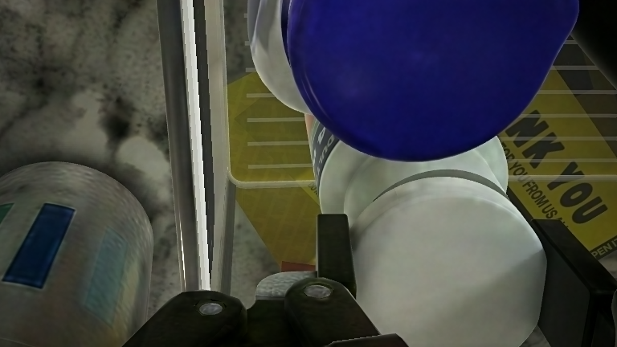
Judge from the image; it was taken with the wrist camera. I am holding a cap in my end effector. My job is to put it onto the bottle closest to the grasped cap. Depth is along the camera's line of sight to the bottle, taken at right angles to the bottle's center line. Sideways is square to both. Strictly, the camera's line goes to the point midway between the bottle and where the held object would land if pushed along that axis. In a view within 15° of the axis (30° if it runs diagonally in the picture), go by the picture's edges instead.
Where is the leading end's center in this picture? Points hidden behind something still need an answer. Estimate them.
(437, 269)

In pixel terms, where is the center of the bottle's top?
(435, 242)

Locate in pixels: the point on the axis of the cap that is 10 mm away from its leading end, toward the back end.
(444, 289)

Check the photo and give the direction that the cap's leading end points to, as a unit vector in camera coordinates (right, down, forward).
[0.01, -0.33, 0.95]

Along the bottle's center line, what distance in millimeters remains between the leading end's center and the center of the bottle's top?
6.7 mm

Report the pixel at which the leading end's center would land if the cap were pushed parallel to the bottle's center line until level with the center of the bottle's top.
(430, 252)

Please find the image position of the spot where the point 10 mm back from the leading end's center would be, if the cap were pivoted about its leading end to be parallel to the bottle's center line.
(447, 296)

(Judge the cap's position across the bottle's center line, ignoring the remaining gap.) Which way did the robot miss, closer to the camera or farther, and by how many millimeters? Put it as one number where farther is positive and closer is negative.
+2.3 mm

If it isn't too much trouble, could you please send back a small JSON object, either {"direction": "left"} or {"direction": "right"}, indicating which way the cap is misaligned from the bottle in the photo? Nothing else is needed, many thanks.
{"direction": "left"}

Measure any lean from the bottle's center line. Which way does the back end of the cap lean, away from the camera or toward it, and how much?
Toward the camera, 12 degrees.

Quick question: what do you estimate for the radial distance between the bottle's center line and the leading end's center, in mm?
3.0 mm
